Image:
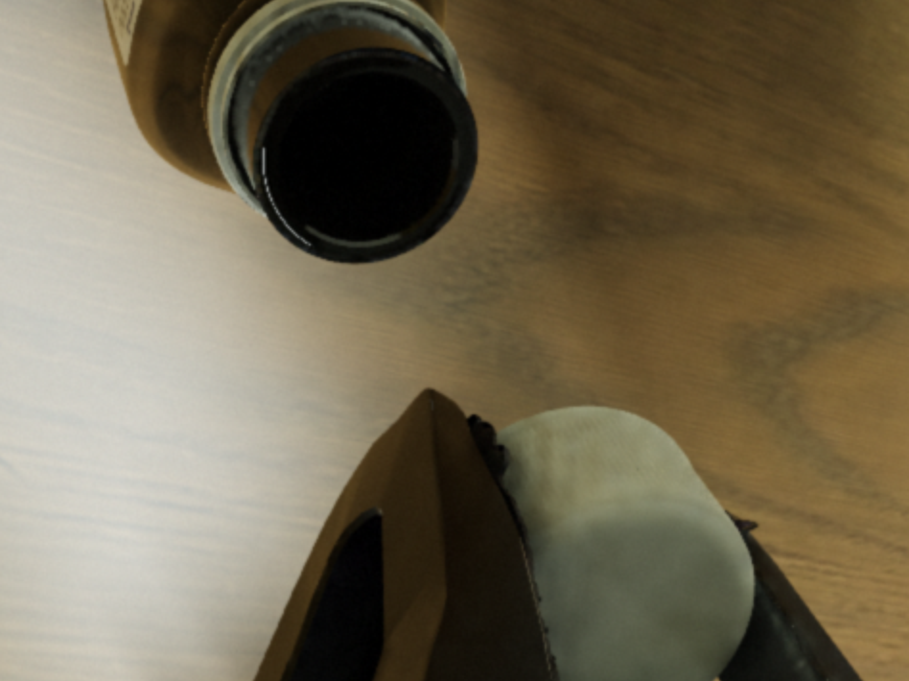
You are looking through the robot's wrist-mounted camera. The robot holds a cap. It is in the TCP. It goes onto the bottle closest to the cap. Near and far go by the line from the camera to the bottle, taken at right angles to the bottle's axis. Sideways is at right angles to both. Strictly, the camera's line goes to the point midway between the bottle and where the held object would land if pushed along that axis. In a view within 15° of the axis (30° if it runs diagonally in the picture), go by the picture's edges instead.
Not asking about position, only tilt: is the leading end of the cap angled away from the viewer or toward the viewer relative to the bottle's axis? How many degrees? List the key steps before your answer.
Leading end at (560, 533)
10 mm back along its center line: (593, 592)
If it were straight, that would be at (598, 601)
The difference has a component of 9.1 px toward the viewer
At about 6.87 px/mm, that's 9.1 / 6.87 = 1.3 mm
Its tail end leans asin(1.3 / 10) = 7° that way, so its leading end points away from the viewer
So: 7° away
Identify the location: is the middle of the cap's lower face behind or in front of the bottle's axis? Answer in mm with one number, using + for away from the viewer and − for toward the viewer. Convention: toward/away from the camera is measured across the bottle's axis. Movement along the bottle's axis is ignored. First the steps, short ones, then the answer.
Leading end at (560, 533), bottle at (369, 163)
Gap along the axis ≈ 30.8 mm
Pushed straight on, it lands at (468, 370)
Its miss has a component of 227.7 px away from the viewer
Scale that way ≈ 7.49 px/mm
Offset = 227.7 / 7.49 = 30.4 mm
So: +30.4
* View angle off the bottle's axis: 28°
